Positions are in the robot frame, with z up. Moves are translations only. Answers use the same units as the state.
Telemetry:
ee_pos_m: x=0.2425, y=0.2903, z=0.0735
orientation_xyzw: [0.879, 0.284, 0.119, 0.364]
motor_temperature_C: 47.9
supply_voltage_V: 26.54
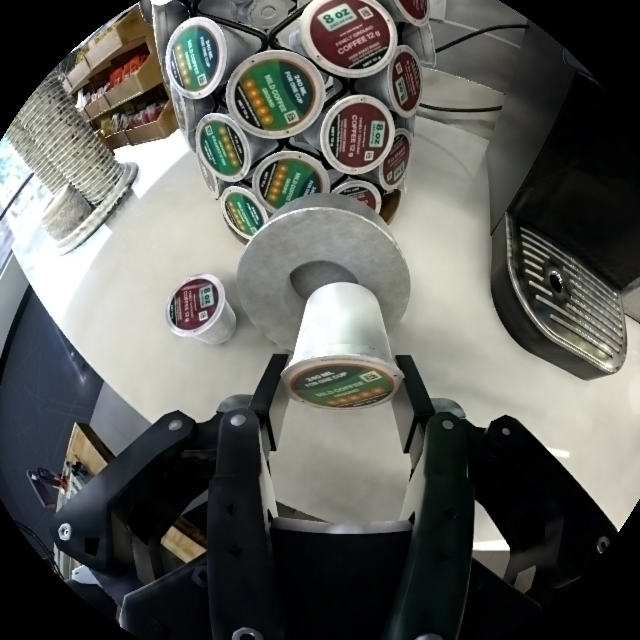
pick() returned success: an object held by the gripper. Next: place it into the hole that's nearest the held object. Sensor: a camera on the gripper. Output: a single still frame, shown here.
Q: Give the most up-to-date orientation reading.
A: [0.879, 0.284, 0.119, 0.364]
